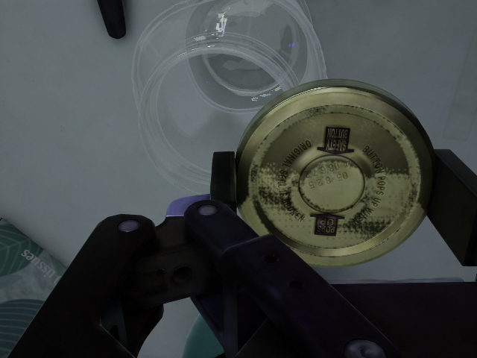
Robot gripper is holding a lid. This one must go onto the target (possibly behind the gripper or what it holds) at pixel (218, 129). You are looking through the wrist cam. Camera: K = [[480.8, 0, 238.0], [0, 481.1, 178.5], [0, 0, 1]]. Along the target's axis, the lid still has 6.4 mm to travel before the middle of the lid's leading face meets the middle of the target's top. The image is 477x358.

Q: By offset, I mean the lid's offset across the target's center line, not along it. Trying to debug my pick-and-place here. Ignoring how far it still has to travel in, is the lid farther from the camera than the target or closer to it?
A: Farther
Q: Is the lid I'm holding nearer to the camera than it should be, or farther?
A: It's farther than it should be.
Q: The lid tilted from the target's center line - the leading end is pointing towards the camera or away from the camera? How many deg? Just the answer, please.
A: away, 1 degree
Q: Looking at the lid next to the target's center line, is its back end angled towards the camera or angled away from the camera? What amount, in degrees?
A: towards, 1 degree
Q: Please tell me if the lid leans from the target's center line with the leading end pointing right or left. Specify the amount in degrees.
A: right, 1 degree
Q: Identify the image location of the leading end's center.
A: (330, 173)
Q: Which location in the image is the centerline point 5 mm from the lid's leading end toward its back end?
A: (331, 180)
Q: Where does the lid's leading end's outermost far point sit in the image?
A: (321, 254)
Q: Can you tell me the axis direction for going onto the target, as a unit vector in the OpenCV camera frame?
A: [0.08, -0.43, 0.90]
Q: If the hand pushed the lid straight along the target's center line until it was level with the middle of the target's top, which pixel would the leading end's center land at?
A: (328, 166)
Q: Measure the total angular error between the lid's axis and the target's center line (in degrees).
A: 1 degree
